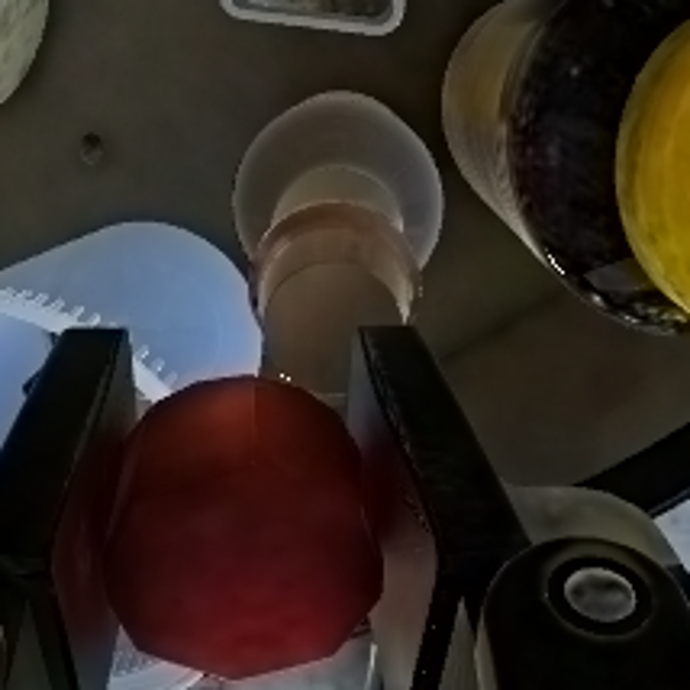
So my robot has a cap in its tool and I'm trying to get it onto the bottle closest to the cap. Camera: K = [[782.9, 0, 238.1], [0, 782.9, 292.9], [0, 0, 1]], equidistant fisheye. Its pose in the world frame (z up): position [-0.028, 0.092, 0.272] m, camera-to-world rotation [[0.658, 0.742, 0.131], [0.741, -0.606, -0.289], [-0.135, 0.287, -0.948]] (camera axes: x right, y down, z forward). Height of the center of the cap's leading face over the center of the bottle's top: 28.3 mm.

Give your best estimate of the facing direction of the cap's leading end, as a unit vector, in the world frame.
[-0.16, -0.05, -0.99]
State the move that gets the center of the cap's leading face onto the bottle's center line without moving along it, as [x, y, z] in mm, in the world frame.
[0.5, 10.3, 0.0]
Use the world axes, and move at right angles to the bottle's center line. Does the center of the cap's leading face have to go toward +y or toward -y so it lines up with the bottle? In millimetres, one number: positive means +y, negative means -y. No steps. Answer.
10.3
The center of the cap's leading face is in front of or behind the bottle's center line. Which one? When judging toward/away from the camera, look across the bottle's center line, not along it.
Behind
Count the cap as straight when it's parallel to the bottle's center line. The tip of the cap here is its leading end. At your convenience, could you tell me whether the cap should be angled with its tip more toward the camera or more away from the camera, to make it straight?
Away
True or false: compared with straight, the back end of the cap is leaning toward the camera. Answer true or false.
false
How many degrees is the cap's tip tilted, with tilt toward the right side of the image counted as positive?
-8.8°
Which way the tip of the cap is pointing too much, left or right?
It points too much to the left.
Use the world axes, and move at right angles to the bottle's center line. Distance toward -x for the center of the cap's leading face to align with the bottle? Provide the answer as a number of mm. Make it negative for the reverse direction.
-0.5
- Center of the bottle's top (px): [332, 330]
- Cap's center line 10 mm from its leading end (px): [241, 552]
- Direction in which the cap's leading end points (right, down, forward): [-0.01, -0.37, 0.93]
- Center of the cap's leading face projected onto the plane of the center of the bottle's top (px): [268, 375]
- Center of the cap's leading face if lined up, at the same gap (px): [325, 431]
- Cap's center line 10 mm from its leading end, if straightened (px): [224, 544]
